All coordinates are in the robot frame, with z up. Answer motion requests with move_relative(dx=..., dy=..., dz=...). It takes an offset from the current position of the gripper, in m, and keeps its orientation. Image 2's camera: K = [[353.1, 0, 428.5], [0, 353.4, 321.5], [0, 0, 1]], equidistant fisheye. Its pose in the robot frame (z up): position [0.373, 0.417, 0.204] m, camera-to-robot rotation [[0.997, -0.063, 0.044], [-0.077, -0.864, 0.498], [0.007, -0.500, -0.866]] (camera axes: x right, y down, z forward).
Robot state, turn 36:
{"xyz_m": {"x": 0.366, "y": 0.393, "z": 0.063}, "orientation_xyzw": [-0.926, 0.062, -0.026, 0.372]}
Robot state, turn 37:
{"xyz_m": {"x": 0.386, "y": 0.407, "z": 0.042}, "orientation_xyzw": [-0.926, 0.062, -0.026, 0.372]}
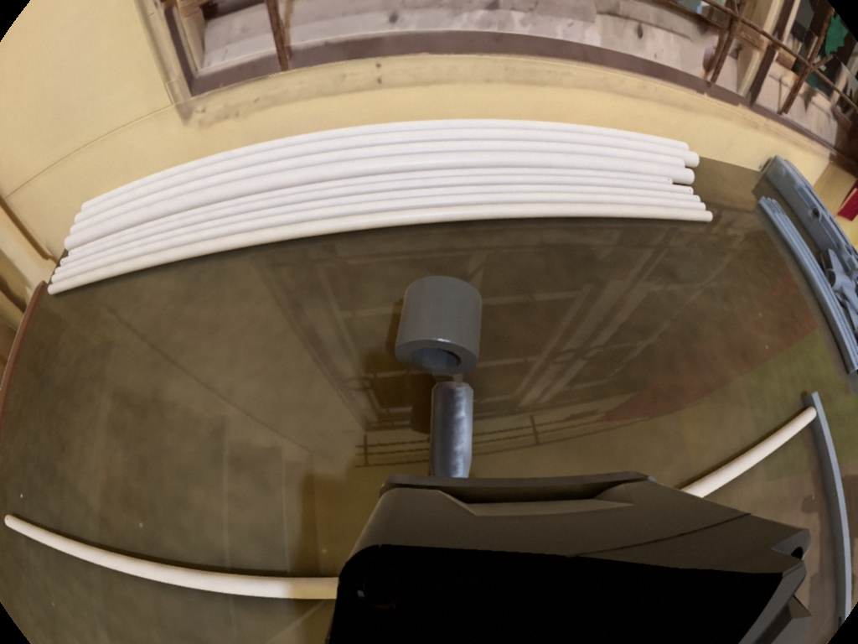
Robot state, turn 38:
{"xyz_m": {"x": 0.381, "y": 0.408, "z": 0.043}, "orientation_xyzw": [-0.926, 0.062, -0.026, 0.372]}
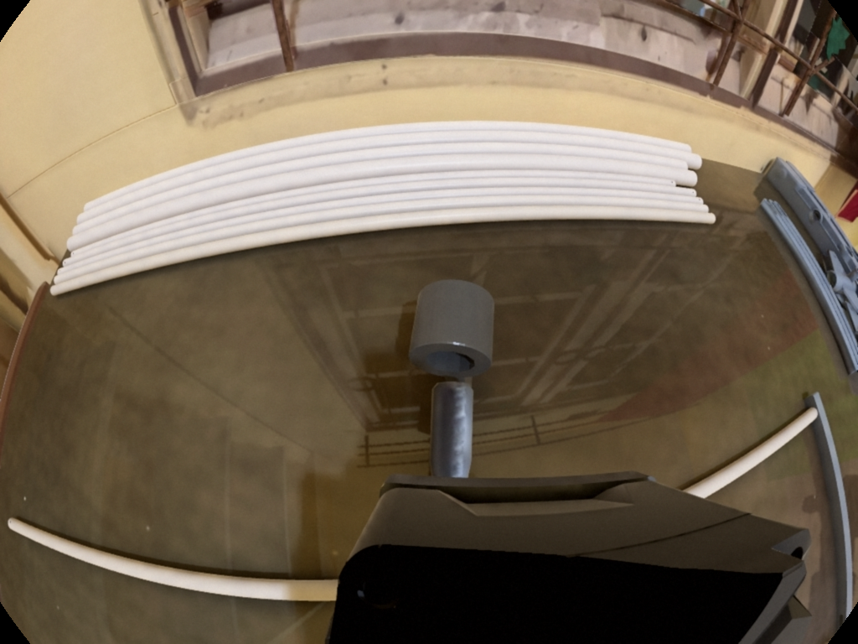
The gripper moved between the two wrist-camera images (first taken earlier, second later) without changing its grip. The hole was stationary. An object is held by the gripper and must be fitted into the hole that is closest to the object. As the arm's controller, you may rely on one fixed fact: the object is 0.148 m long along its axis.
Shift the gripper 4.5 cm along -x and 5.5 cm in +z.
move_relative(dx=-0.045, dy=0.000, dz=0.055)

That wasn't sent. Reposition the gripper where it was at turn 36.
move_relative(dx=-0.015, dy=-0.015, dz=0.020)
